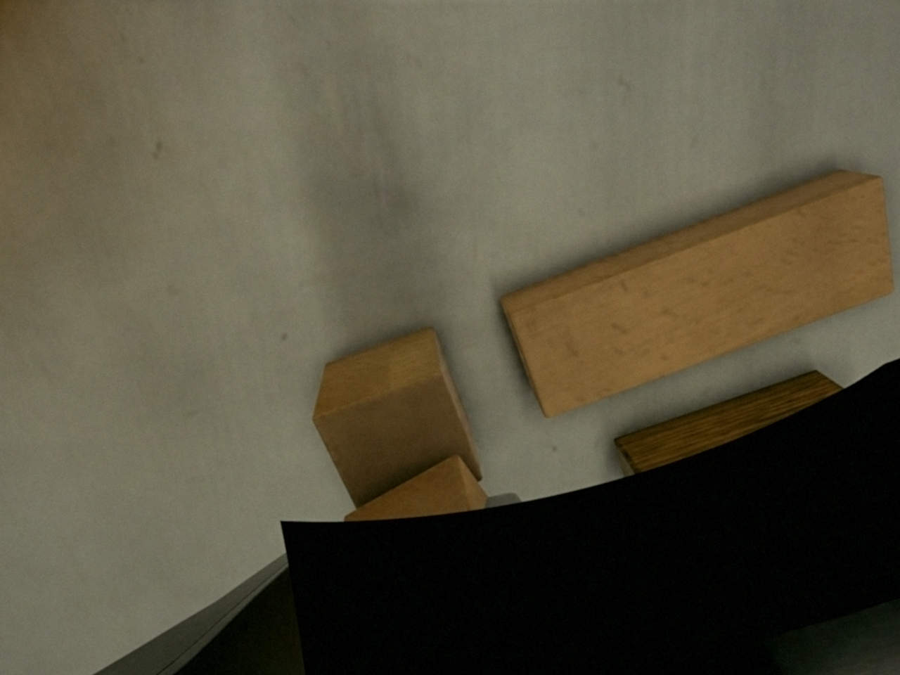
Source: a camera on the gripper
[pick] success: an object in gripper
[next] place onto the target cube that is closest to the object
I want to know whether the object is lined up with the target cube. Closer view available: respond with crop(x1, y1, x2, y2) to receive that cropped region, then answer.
crop(200, 185, 690, 675)
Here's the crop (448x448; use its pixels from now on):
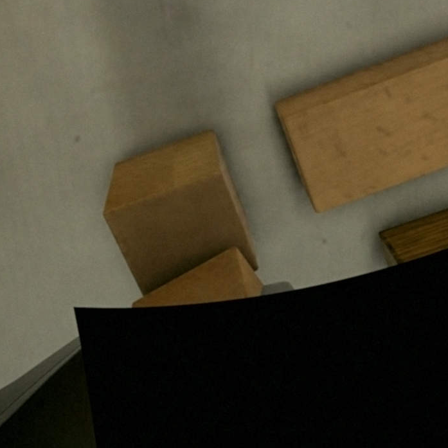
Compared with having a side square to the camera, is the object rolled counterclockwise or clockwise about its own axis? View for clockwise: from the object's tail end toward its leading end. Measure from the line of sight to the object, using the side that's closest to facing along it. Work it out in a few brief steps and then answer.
Across its leading end, its midline runs from (163, 340) to (264, 285)
Square to the camera, that would run from (154, 322) to (271, 304)
So it's rolled about 25° counterclockwise
=> Counterclockwise
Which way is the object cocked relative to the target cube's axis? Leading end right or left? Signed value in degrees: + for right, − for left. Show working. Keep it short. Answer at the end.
Leading end at (213, 313)
10 mm back along its center line: (217, 341)
If it were straight, that would be at (216, 340)
The difference has a component of 1.1 px right
At about 4.25 px/mm, that's 1.1 / 4.25 = 0.3 mm
Its tail end leans asin(0.3 / 10) = 2° that way, so its leading end points left
=> -2
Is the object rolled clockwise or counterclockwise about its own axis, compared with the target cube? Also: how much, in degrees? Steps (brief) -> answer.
Across its leading end, its midline runs from (163, 340) to (264, 285)
Matched to the target cube, that would run from (158, 332) to (269, 293)
So it's rolled about 11° counterclockwise
=> Counterclockwise, 11°
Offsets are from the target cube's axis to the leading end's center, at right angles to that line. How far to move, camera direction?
18.9 mm toward the camera.
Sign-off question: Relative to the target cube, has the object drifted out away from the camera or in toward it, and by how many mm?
Out away from the camera, 18.9 mm
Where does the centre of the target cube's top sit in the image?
(183, 243)
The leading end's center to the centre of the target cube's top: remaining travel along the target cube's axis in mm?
3.0 mm
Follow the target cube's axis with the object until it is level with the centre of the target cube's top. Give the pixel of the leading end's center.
(212, 305)
